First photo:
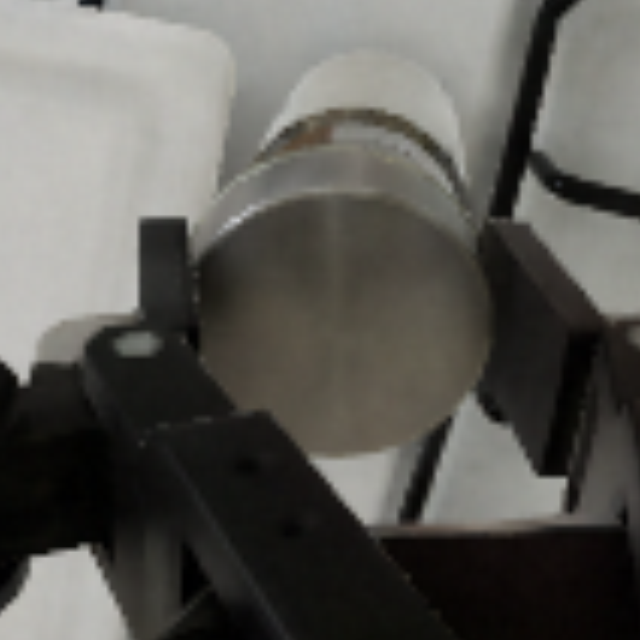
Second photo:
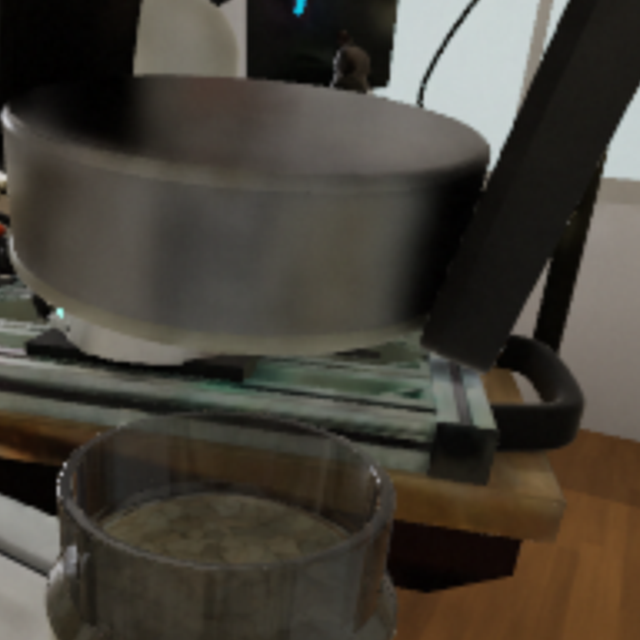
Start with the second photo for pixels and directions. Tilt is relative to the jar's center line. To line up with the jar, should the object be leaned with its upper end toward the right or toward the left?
Its upper end should be leaned toward the left.

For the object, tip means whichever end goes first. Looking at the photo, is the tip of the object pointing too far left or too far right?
It's pointing too far left.

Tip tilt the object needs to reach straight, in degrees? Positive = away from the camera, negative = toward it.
-10°

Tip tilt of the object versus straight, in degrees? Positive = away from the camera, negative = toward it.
+10°

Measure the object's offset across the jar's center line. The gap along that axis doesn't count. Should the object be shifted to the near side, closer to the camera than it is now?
Yes

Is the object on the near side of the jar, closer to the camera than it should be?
No
